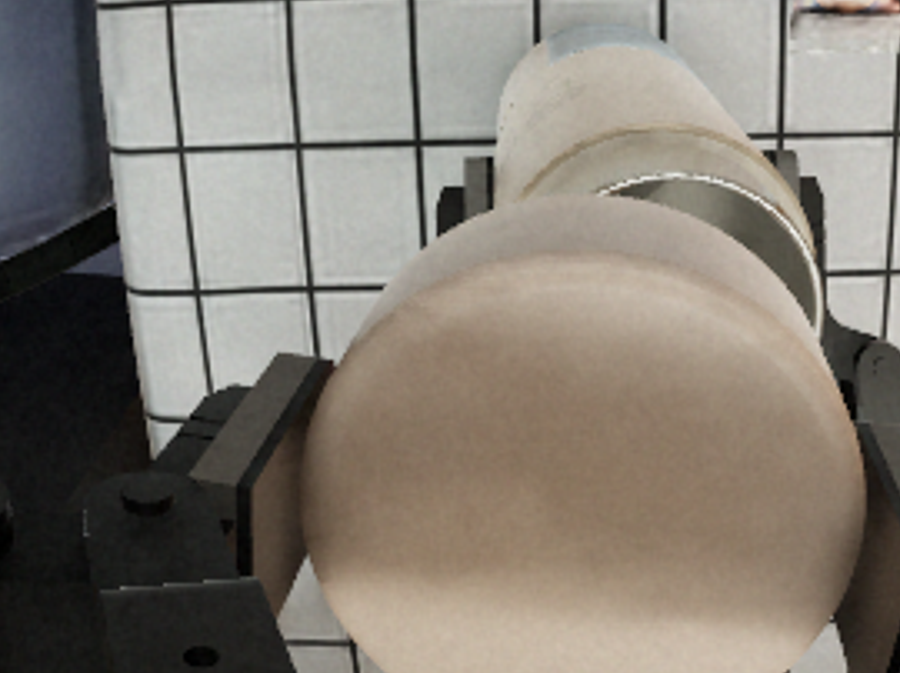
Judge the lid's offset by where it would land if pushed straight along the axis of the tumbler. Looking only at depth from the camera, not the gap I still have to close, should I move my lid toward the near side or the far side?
Toward the far side.
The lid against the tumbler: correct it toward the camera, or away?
away
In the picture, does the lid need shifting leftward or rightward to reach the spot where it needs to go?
It needs shifting rightward.
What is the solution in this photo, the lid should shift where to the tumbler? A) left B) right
B
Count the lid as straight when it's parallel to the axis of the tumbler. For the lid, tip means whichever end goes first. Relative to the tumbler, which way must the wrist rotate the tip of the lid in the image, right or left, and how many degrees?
Left, 5 degrees
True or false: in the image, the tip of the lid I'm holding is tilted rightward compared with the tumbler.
True
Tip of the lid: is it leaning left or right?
Right.
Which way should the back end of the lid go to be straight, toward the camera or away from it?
Away from the camera, by 3°.
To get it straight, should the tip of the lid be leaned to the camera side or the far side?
Lean it 3° to the camera side.
